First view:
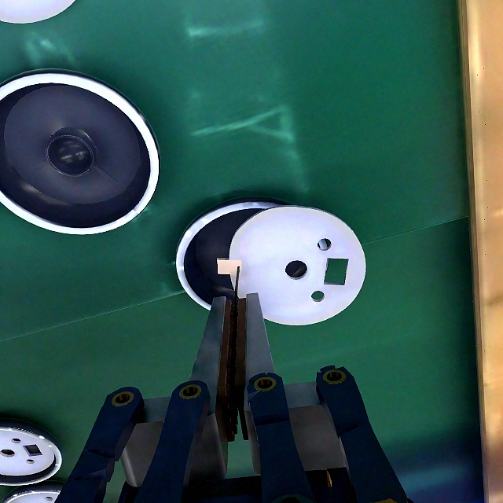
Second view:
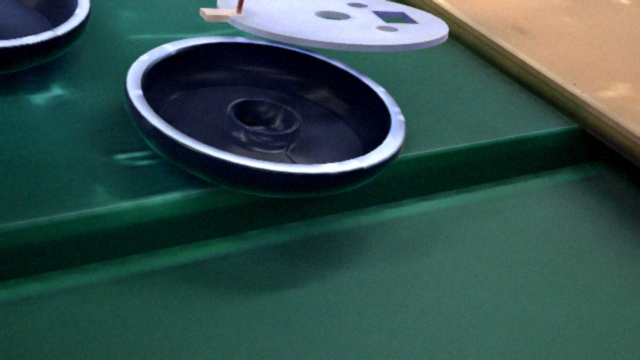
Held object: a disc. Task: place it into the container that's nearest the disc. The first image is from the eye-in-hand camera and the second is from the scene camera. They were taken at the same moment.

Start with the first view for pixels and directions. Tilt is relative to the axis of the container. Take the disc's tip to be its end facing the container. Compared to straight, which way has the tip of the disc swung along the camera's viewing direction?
Away from the camera
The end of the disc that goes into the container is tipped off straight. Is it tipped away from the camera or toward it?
away
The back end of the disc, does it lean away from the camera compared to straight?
No
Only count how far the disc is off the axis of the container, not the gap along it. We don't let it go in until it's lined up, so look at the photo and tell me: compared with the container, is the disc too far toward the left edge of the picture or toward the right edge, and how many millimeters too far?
Toward the right edge, 15.4 mm
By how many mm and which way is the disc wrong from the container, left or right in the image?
15.4 mm right
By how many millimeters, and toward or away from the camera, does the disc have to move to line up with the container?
8.4 mm away from the camera.
